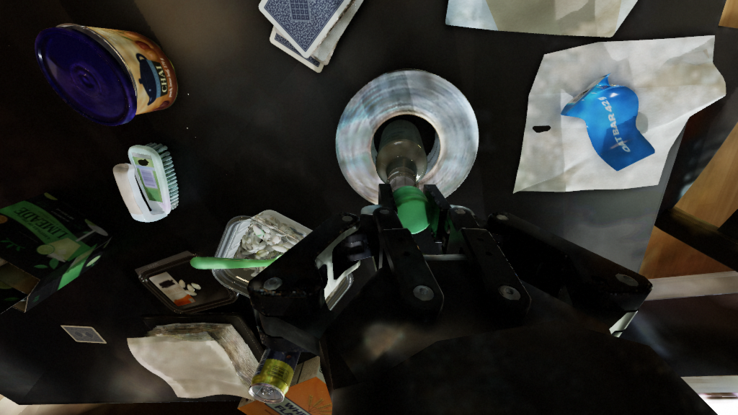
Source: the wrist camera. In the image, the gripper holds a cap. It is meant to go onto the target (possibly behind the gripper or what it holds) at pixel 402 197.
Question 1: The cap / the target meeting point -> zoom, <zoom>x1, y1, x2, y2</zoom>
<zoom>350, 160, 450, 260</zoom>
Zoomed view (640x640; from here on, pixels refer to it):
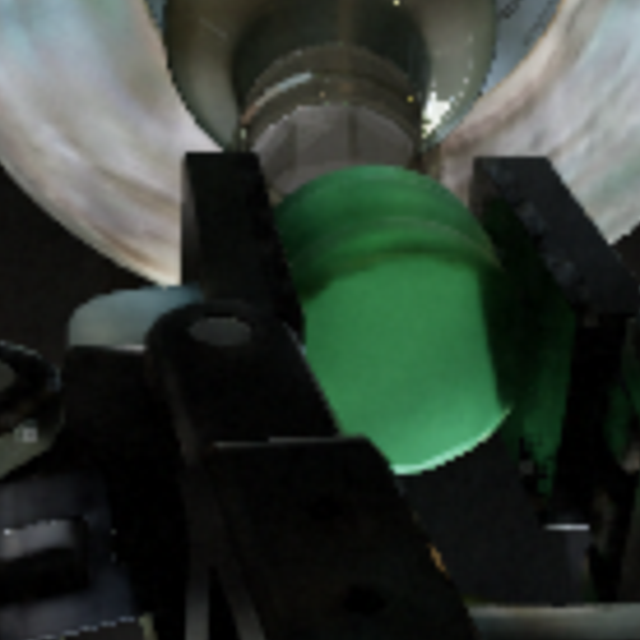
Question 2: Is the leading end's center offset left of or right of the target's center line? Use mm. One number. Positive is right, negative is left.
3
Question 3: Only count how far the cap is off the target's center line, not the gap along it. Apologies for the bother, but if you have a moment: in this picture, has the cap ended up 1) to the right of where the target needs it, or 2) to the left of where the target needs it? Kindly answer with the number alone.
1
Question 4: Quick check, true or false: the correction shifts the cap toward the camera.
False
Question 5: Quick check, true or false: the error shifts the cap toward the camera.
True
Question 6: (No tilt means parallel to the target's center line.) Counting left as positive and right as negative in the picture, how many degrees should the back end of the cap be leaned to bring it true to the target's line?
8.1°
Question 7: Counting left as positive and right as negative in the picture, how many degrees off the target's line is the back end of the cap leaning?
-8.1°
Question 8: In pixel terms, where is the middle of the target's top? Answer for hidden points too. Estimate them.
[335, 240]
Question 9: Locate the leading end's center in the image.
[363, 277]
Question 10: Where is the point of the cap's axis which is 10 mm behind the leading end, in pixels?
[380, 323]
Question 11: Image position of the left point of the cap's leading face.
[239, 291]
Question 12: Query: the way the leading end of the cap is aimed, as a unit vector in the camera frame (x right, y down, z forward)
[-0.04, -0.46, 0.89]
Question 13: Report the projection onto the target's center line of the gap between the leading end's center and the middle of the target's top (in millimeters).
15
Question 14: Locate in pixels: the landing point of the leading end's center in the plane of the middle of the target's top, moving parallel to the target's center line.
[359, 213]
